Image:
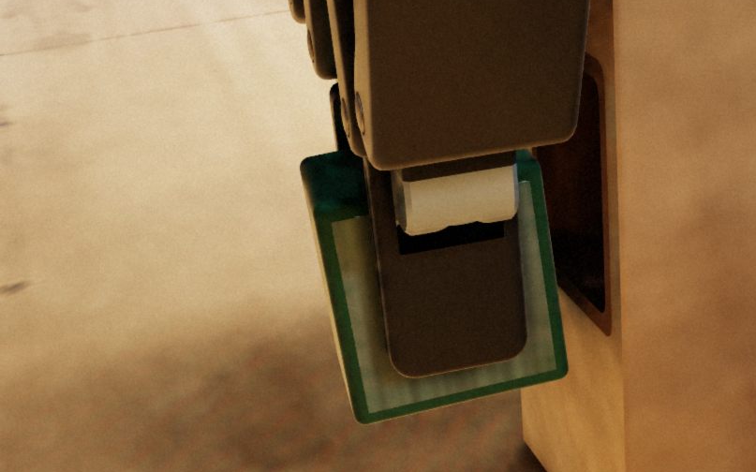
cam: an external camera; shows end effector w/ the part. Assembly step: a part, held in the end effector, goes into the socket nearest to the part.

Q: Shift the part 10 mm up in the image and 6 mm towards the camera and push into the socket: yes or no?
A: No. Swing the part's rear end 8.7 degrees towards the camera, pivoting on its leading end. Roll it 2.7 degrees clockwise, as seen from its rear end. Then make that move, and slide it straight in.
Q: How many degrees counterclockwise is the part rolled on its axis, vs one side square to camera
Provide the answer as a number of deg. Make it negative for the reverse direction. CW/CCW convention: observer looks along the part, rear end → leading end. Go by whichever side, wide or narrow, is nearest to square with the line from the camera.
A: -24.1
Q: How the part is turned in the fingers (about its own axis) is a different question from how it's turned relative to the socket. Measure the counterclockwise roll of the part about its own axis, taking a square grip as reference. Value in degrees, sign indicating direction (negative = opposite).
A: +1.0
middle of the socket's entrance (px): (567, 174)
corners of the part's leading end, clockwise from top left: (504, 113), (541, 159), (572, 380), (534, 316)
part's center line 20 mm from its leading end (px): (421, 270)
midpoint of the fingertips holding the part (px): (438, 319)
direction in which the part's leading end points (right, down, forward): [0.97, -0.21, 0.14]
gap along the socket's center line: 6 mm
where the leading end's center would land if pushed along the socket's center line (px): (568, 237)
